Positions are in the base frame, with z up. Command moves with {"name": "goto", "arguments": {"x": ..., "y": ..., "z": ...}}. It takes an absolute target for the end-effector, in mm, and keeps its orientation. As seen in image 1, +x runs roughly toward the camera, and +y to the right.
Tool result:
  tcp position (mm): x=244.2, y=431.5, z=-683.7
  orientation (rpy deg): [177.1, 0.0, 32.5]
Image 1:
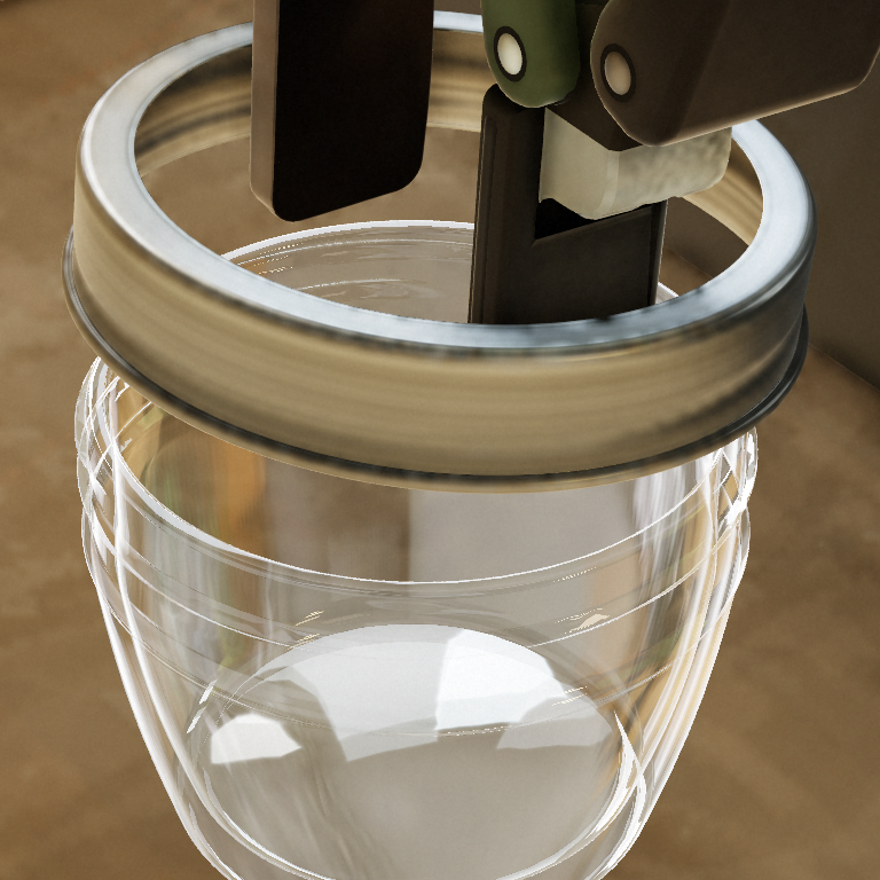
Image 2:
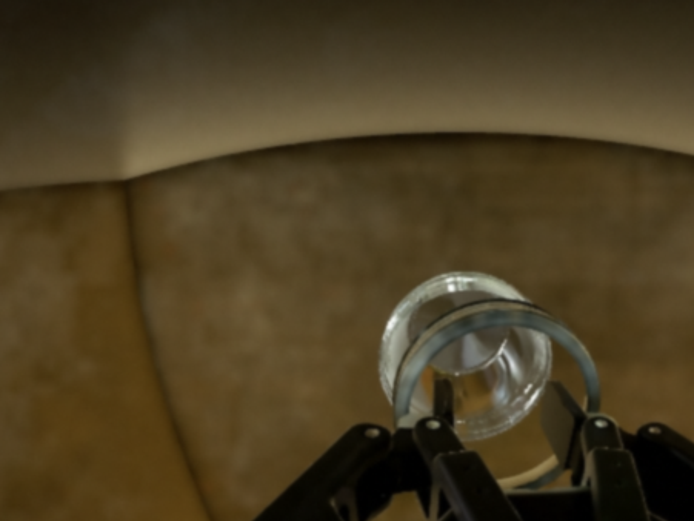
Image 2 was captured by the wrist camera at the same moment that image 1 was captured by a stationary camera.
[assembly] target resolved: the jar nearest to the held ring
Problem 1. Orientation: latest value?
[177.1, 0.0, 32.5]
